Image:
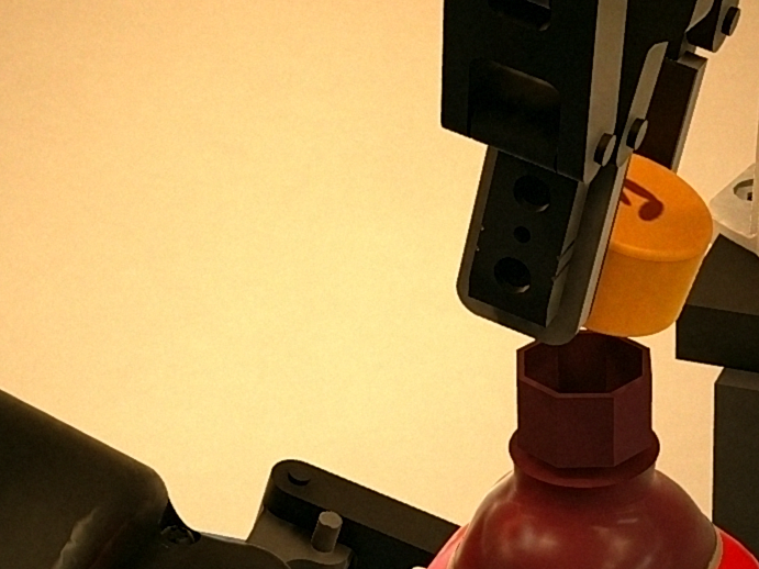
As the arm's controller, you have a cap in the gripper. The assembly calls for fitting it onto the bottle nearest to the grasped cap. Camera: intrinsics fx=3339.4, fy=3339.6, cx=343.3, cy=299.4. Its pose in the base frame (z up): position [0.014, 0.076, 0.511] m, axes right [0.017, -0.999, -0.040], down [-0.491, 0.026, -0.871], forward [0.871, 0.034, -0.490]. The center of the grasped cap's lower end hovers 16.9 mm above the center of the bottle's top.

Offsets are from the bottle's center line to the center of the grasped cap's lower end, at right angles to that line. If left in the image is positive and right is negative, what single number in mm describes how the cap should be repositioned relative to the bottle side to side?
+2 mm
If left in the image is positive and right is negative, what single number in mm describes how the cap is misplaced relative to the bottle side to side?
-2 mm
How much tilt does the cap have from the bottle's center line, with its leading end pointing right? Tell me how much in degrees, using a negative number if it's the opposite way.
-19.5
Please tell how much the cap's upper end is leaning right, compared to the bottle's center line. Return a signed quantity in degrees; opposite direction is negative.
+19.5
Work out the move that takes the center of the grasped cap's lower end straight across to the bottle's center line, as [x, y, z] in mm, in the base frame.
[1.2, 2.1, 0.0]
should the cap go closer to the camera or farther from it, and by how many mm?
farther from the camera, 1 mm
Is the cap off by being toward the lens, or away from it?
Toward the lens, 1 mm.
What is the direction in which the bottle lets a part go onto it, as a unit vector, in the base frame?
[0.00, 0.00, -1.00]
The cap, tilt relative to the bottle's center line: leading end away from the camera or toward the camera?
Away
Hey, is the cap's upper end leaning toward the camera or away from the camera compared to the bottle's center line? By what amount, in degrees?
Toward, 6.5°
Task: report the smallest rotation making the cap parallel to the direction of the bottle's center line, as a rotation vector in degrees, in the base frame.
[-19, 7, 0]
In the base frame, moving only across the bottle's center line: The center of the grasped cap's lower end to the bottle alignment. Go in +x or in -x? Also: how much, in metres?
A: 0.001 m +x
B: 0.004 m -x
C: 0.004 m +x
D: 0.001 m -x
A
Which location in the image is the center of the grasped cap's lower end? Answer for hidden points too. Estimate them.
[596, 280]
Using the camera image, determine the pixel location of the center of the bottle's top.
[583, 362]
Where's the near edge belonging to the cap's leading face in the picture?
[593, 332]
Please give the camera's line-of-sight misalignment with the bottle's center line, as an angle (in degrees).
59.5°
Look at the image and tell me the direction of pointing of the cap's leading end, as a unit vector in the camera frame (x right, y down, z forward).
[-0.29, 0.76, 0.58]
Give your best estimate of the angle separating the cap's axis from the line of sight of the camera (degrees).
56.8°
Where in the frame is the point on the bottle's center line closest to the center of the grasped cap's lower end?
[583, 277]
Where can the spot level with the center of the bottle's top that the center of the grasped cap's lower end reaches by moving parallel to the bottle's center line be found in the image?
[596, 366]
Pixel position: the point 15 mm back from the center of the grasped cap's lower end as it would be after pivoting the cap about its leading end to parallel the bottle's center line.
[596, 202]
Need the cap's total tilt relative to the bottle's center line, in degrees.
20.5°
